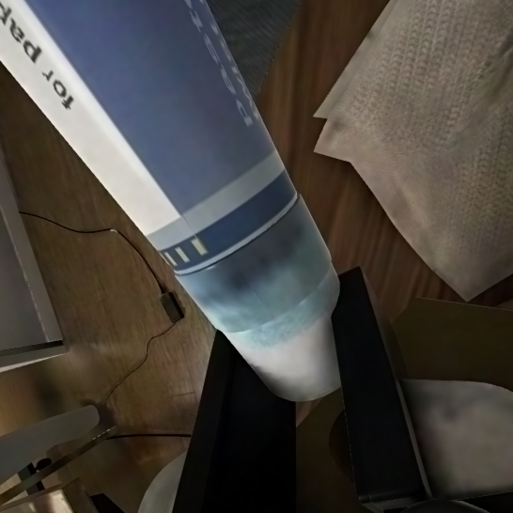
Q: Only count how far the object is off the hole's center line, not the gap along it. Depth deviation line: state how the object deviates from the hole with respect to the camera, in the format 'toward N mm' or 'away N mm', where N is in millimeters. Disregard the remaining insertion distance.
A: away 4.9 mm
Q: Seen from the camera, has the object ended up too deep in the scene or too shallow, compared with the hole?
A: Too deep
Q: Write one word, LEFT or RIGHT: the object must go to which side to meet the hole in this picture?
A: RIGHT
